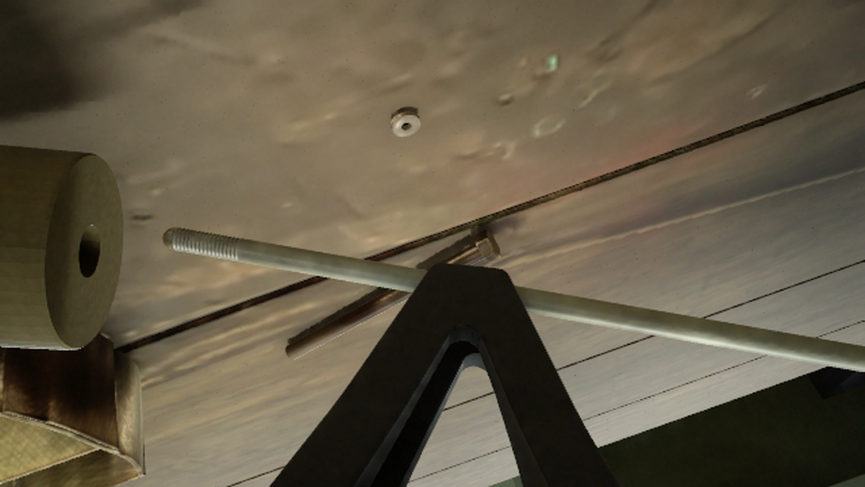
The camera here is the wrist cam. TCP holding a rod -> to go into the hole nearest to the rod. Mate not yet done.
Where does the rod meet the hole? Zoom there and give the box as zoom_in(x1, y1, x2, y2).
zoom_in(40, 130, 270, 360)
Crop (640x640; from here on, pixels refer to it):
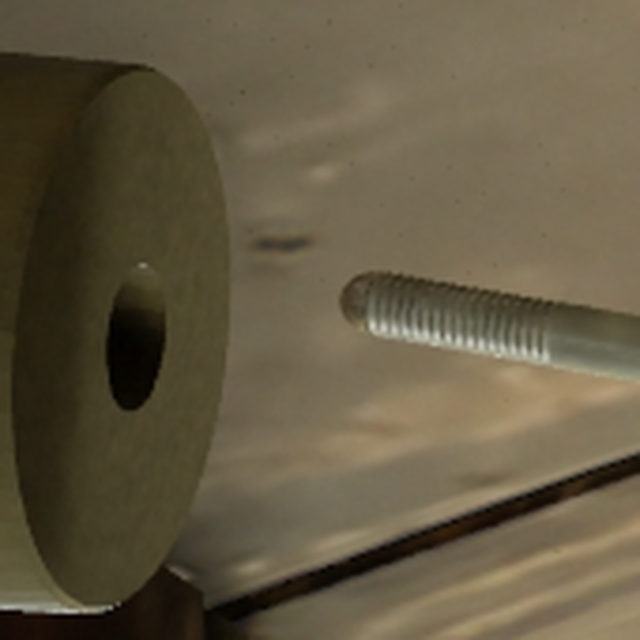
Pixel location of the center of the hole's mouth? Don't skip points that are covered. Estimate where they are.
(137, 338)
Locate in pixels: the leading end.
(347, 297)
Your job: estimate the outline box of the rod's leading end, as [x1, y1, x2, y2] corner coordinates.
[331, 268, 363, 327]
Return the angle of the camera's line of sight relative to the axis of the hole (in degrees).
70
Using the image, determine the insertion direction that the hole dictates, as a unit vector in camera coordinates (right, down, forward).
[-0.99, -0.07, -0.14]
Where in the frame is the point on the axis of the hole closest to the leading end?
(333, 351)
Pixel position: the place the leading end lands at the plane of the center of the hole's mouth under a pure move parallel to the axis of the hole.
(155, 283)
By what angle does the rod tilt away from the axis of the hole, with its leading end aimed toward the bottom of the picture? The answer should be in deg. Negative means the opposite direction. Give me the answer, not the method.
-6
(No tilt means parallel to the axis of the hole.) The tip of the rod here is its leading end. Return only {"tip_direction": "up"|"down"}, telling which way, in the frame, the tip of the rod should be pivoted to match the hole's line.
{"tip_direction": "down"}
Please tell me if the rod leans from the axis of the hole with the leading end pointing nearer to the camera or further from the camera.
further
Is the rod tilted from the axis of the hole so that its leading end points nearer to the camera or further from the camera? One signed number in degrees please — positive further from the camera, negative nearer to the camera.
13
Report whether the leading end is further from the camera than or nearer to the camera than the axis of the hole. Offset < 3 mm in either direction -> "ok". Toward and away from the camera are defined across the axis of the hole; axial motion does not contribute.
ok
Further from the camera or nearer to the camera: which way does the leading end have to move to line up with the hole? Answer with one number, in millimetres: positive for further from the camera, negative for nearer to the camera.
-2.3
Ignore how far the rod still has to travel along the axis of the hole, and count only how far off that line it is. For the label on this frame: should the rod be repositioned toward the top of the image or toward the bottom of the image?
Bottom
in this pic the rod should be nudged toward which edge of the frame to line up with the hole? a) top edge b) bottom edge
b
